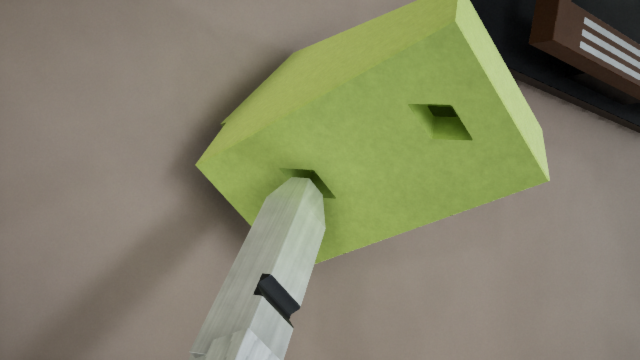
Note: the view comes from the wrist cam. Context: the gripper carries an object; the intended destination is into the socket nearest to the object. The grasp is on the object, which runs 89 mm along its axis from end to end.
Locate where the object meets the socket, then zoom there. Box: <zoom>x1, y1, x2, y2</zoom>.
<zoom>220, 120, 430, 330</zoom>
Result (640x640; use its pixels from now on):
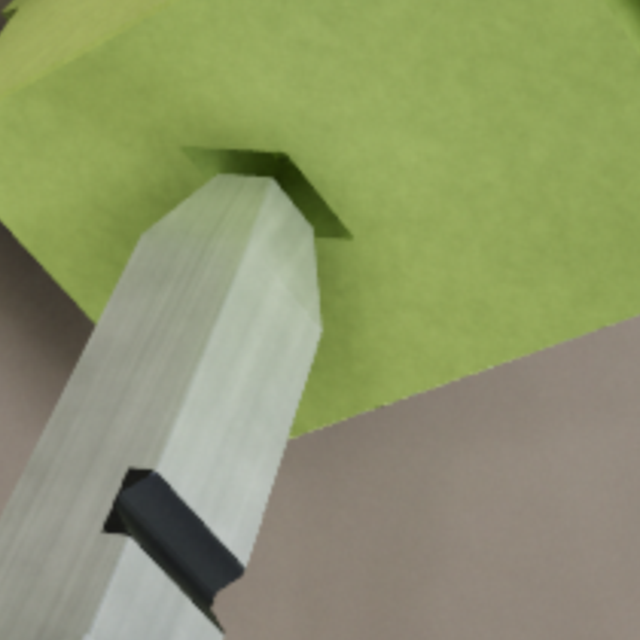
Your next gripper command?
Swing the object's back end 3 degrees to the far side, pivoting on its leading end. Move the object 2 mm to the far side. Then push it straight in.
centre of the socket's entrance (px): (267, 193)
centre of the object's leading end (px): (265, 200)
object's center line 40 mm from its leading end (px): (129, 535)
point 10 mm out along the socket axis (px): (237, 263)
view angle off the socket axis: 41 degrees
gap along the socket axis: 3 mm
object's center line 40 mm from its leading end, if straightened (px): (116, 548)
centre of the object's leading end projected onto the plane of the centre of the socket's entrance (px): (274, 180)
